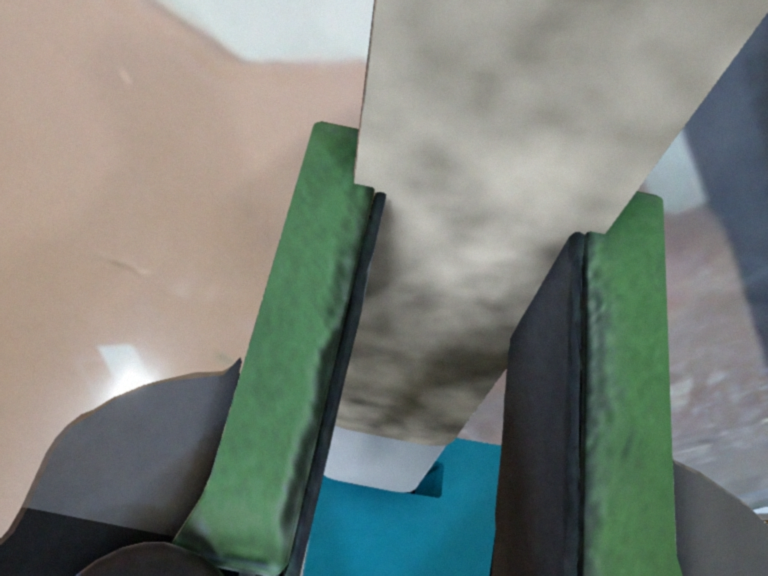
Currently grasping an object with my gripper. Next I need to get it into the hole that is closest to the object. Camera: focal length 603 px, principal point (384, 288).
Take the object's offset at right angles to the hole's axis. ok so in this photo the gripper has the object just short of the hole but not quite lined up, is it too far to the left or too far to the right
too far to the left
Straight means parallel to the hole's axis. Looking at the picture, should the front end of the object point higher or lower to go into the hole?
higher
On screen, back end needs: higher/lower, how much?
Lower, 6°
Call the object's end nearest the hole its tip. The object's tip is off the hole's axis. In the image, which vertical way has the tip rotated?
Down
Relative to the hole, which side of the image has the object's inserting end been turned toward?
Right
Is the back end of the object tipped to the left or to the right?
left
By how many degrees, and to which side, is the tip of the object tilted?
3° to the right
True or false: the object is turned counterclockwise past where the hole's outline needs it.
False
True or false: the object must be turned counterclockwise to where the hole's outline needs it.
True
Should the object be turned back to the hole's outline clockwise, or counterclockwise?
counterclockwise
